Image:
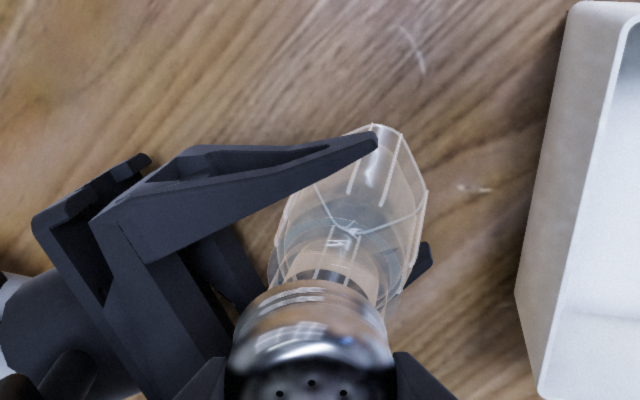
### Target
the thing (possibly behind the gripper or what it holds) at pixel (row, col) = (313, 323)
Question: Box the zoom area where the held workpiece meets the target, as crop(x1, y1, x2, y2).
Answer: crop(220, 150, 460, 390)
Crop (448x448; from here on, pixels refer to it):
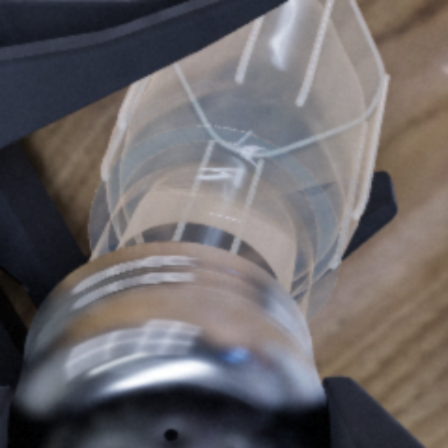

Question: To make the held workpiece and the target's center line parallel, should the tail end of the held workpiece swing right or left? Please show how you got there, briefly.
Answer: Leading end at (168, 364)
10 mm back along its center line: (169, 423)
If it were straight, that would be at (149, 421)
The difference has a component of 20.1 px right
At about 9.36 px/mm, that's 20.1 / 9.36 = 2.1 mm
Its tail end leans asin(2.1 / 10) = 12° that way, so its leading end points left
=> Left

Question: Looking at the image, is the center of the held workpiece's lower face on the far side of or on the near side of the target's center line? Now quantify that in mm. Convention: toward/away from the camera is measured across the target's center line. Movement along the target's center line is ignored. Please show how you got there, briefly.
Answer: Leading end at (168, 364), target at (192, 304)
Gap along the axis ≈ 18.2 mm
Pushed straight on, it lands at (197, 280)
Its miss has a component of 24.8 px to the near side
Scale that way ≈ 6.31 px/mm
Offset = 24.8 / 6.31 = 3.9 mm
=> 3.9 mm to the near side

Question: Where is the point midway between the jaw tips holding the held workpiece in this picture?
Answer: (169, 426)

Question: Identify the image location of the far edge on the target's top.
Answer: (163, 390)

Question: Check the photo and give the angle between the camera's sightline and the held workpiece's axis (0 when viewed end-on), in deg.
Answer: 38

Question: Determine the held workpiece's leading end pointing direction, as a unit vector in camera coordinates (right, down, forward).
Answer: [-0.03, -0.40, 0.92]

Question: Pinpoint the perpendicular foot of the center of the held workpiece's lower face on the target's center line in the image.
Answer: (163, 391)
